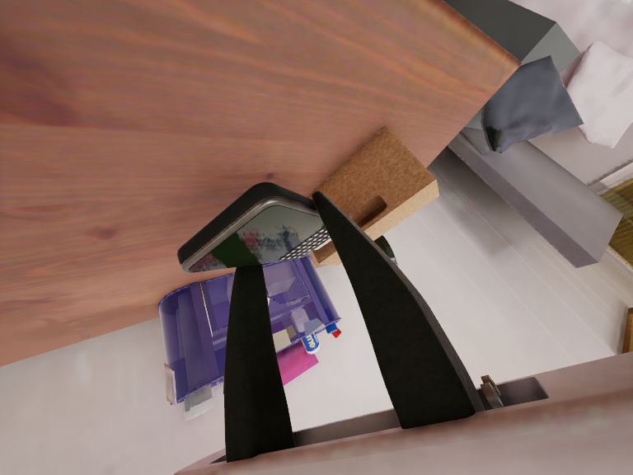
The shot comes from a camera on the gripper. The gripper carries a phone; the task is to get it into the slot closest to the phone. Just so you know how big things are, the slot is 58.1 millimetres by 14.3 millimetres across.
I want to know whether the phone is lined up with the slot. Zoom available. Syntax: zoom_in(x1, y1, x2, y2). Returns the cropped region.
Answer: zoom_in(150, 70, 490, 410)
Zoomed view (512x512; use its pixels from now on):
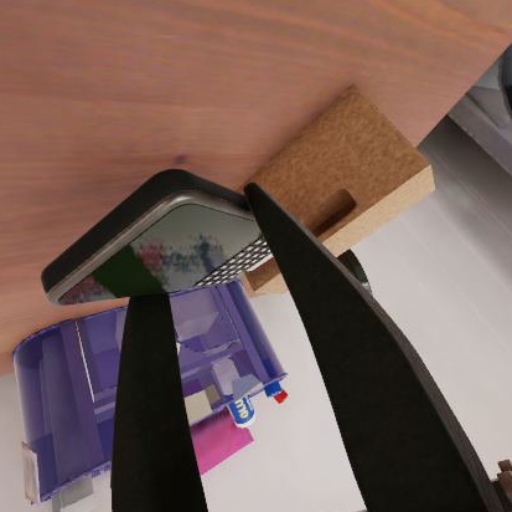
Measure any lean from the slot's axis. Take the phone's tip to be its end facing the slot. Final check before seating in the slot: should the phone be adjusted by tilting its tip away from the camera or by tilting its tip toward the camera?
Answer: It should be adjusted by tilting its tip 5° toward the camera.
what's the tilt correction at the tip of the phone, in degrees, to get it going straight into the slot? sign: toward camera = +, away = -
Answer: +5°
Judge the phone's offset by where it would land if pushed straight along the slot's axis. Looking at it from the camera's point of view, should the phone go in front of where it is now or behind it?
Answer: front
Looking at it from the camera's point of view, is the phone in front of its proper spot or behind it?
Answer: behind
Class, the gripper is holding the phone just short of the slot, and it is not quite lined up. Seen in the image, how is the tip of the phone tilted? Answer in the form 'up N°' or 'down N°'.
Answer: up 5°
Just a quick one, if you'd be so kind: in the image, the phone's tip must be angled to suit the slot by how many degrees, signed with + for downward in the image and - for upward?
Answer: +5°
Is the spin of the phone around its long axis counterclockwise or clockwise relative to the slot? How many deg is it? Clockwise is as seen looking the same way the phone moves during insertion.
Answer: clockwise, 3°
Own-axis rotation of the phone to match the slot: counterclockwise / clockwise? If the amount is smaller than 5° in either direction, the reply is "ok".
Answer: ok
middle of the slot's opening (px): [306, 230]
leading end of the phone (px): [263, 251]
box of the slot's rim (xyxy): [264, 190, 355, 266]
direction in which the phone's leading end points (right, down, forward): [0.49, 0.02, 0.87]
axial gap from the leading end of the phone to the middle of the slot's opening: 8.8 mm
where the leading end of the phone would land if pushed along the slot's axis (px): [270, 253]
